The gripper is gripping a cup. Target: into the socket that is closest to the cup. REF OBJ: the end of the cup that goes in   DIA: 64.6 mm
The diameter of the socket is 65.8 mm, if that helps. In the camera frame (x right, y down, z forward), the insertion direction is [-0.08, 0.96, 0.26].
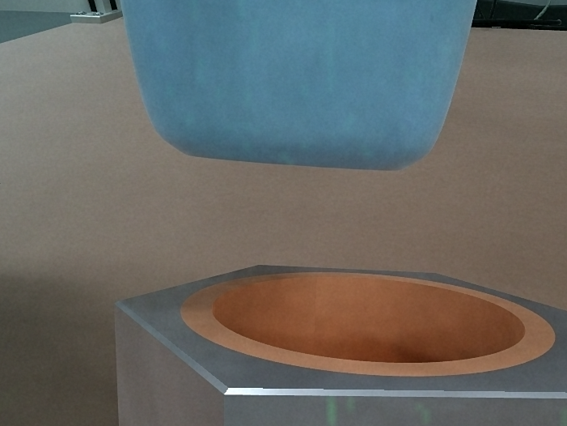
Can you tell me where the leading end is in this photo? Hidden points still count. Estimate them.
[296, 162]
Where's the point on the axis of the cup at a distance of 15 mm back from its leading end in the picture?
[299, 85]
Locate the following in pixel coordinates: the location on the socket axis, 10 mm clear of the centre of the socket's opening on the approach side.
[373, 264]
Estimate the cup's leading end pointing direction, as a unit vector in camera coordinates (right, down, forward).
[-0.07, 0.96, 0.26]
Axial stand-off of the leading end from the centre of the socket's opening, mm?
29.5 mm
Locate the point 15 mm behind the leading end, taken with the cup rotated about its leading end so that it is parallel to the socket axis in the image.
[299, 85]
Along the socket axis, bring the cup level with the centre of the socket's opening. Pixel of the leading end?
[291, 300]
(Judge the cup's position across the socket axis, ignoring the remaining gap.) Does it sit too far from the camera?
Yes.
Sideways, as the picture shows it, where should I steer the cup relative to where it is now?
Further right
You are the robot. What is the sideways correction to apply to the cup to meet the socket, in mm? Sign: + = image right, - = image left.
+17.2 mm
